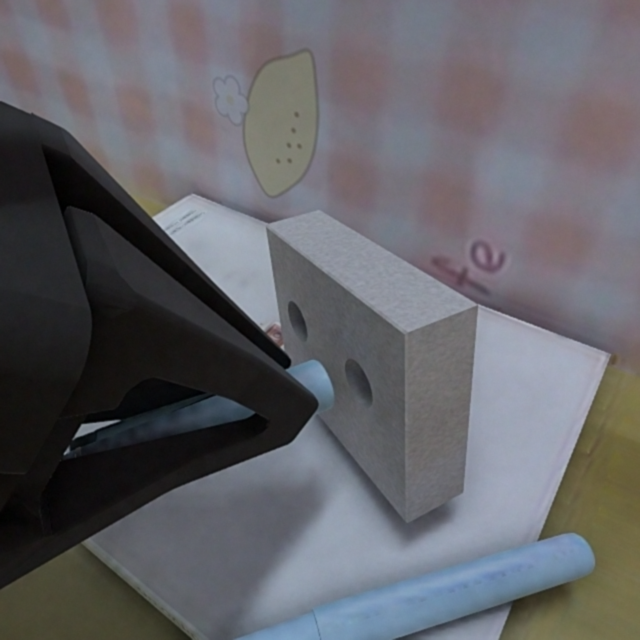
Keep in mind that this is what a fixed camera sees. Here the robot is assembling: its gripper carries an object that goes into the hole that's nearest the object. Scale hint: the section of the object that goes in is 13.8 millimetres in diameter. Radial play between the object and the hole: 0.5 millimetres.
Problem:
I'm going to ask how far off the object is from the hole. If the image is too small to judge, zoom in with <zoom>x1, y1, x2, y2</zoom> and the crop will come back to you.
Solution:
<zoom>200, 260, 420, 480</zoom>
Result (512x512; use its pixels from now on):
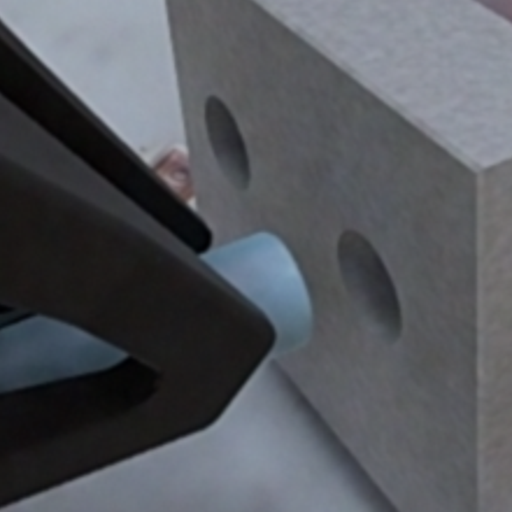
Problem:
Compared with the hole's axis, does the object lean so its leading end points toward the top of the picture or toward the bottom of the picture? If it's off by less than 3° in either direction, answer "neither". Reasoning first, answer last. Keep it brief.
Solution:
Leading end at (286, 287)
20 mm back along its center line: (124, 350)
If it were straight, that would be at (125, 352)
The difference has a component of 1.9 px toward the top of the picture
At about 9.21 px/mm, that's 1.9 / 9.21 = 0.2 mm
Its tail end leans asin(0.2 / 20) = 1° that way, so its leading end points toward the bottom of the picture
So: neither
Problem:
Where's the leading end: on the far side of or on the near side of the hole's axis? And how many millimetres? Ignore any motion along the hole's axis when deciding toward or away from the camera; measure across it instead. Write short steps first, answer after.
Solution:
Leading end at (286, 287), hole at (368, 287)
Gap along the axis ≈ 11.3 mm
Pushed straight in, it lands at (370, 252)
Its miss has a component of 15.3 px to the near side
Scale that way ≈ 3.2 px/mm
Offset = 15.3 / 3.2 = 4.8 mm
So: Near side, 4.8 mm
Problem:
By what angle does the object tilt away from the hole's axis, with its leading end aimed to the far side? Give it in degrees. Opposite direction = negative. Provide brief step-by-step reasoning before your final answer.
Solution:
If it were straight, the object would be seen about 71° from end-on
It's seen about 72° from end-on
Its tail end leans 72 - 71 = 1° to the far side, so its leading end points to the near side
So: -1
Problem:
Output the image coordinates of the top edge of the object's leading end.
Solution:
(264, 231)
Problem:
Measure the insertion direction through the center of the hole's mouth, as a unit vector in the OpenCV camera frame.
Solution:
[0.88, -0.31, 0.36]
